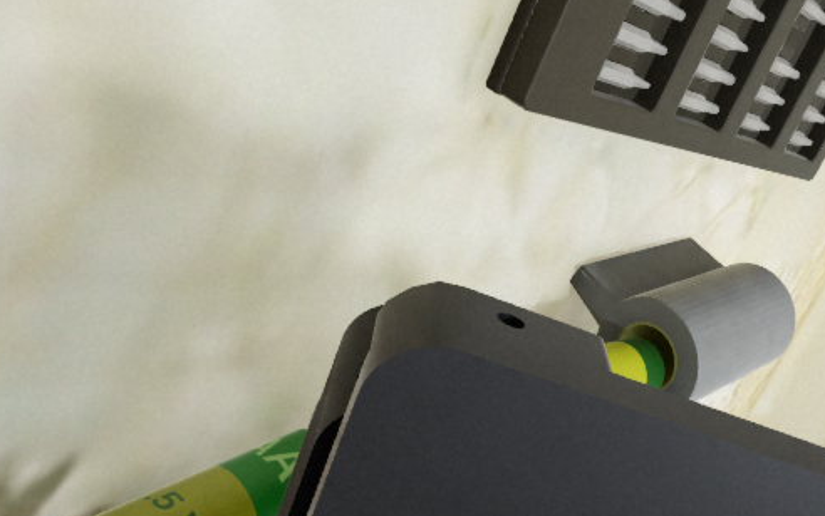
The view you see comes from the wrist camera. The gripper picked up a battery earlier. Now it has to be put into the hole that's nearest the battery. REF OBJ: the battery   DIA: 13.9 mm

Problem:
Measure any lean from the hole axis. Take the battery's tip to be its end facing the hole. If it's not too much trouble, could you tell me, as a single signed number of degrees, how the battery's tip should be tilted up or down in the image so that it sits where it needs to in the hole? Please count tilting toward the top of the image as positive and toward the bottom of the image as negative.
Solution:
+5°
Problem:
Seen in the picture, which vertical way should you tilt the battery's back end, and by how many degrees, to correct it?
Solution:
Down, 5°
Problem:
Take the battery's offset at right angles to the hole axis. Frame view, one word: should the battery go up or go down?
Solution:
up
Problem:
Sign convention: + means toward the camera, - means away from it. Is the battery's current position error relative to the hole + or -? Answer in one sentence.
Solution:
The error is -.
